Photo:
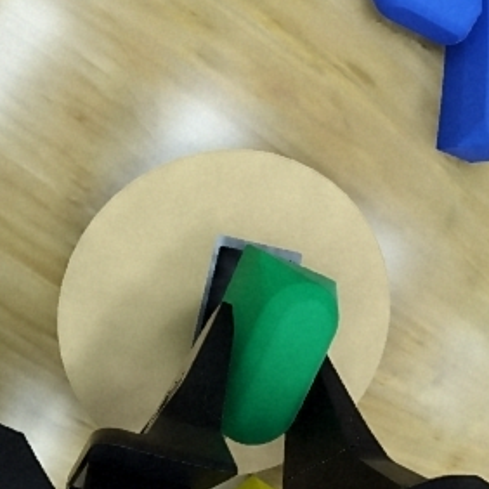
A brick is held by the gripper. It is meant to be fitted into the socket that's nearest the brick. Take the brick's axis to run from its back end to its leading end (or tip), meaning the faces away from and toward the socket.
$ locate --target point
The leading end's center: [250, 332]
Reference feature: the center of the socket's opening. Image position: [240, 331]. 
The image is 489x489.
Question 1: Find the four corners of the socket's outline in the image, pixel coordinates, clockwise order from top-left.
[220, 245], [296, 262], [260, 405], [185, 398]
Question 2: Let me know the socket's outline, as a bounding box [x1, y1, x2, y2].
[185, 245, 296, 405]
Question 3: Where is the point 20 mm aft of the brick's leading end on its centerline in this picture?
[265, 351]
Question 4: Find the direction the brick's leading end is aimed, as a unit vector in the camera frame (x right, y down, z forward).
[-0.29, -0.09, 0.95]
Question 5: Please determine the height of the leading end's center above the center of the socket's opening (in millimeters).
8.3
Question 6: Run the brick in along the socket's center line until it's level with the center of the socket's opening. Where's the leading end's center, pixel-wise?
[244, 326]
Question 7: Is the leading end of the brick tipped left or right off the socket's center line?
Right
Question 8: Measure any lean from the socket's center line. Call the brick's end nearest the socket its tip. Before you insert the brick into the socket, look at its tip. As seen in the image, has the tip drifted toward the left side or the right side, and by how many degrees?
The right side, 2 degrees
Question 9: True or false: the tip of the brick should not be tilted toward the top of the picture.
True
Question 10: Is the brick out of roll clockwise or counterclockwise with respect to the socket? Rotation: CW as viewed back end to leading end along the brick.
Clockwise
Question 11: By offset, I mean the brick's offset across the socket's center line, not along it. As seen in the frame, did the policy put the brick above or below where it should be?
Above
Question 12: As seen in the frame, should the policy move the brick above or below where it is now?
Below
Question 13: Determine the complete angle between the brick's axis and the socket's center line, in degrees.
2
